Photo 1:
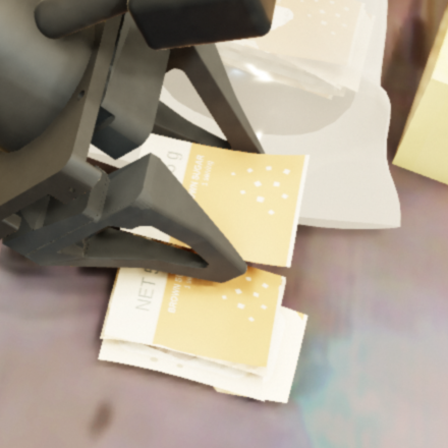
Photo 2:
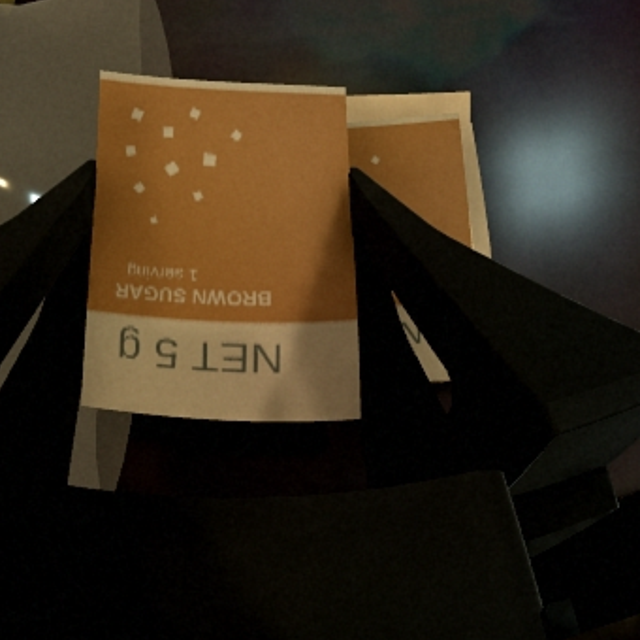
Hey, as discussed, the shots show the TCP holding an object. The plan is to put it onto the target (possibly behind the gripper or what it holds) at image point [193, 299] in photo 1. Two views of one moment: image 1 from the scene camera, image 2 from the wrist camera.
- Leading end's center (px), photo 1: (213, 207)
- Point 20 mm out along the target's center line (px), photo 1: (203, 268)
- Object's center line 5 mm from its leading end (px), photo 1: (215, 200)
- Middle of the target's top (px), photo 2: (374, 255)
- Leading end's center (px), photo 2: (239, 249)
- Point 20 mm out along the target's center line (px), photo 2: (390, 241)
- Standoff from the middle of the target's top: 2.19 cm
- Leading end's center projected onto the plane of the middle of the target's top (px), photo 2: (245, 264)
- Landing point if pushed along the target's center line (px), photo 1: (202, 242)
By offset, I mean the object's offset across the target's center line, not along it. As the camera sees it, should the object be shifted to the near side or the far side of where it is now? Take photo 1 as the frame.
the near side
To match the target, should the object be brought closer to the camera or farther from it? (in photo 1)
Closer
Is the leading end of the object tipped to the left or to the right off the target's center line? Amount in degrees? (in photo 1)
Right, 3°
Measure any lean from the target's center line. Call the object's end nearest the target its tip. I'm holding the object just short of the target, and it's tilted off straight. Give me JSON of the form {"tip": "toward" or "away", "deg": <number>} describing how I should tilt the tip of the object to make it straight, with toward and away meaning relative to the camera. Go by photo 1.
{"tip": "toward", "deg": 5}
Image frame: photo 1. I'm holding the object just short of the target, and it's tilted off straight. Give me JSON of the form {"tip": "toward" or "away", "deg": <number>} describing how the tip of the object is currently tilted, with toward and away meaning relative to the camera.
{"tip": "away", "deg": 5}
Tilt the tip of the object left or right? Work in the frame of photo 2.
Right
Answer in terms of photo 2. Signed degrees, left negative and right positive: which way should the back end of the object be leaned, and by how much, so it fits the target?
-5°
